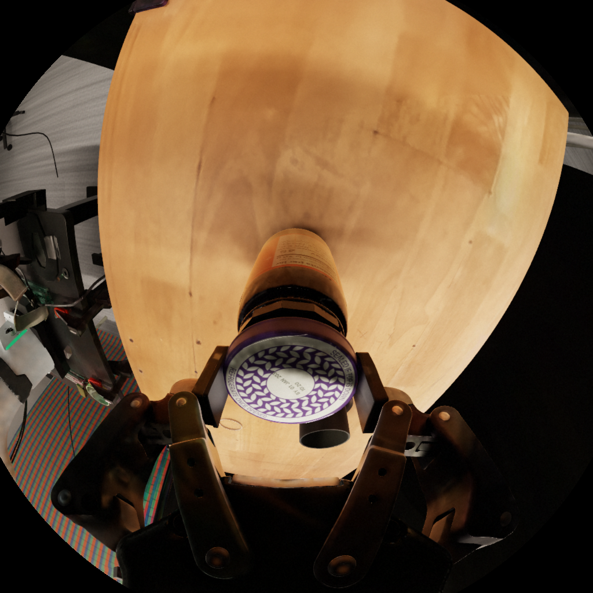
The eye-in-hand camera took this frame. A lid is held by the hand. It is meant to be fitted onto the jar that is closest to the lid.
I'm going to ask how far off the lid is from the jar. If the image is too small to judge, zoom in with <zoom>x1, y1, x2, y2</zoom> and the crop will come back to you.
<zoom>180, 240, 410, 470</zoom>
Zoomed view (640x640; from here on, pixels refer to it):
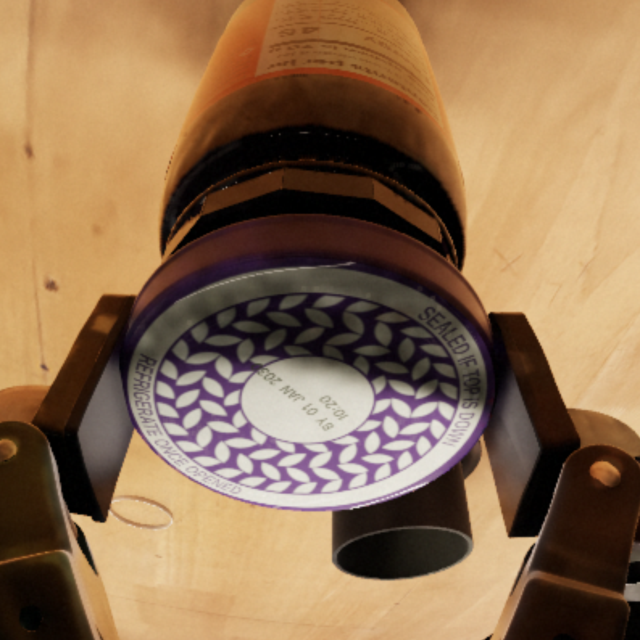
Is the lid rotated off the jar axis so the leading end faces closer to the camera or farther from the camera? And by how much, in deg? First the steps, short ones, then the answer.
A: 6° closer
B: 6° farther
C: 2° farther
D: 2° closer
Leading end at (308, 369)
10 mm back along its center line: (307, 409)
If it were straight, that would be at (306, 413)
The difference has a component of 3.3 px closer to the camera
At about 3.39 px/mm, that's 3.3 / 3.39 = 1.0 mm
Its rear end leans asin(1.0 / 10) = 6° that way, so its leading end points farther from the camera
So: B
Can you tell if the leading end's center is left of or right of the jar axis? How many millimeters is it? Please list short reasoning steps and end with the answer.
Leading end at (308, 369), jar at (308, 315)
Gap along the axis ≈ 13.2 mm
Pushed straight on, it lands at (311, 318)
Its miss has a component of 2.8 px right
Scale that way ≈ 5.11 px/mm
Offset = 2.8 / 5.11 = 0.5 mm
So: 0.5 mm right
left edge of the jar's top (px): (158, 304)
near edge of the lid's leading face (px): (317, 211)
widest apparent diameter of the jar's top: 303 px
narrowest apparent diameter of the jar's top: 215 px
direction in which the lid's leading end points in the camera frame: [0.01, -0.43, 0.90]
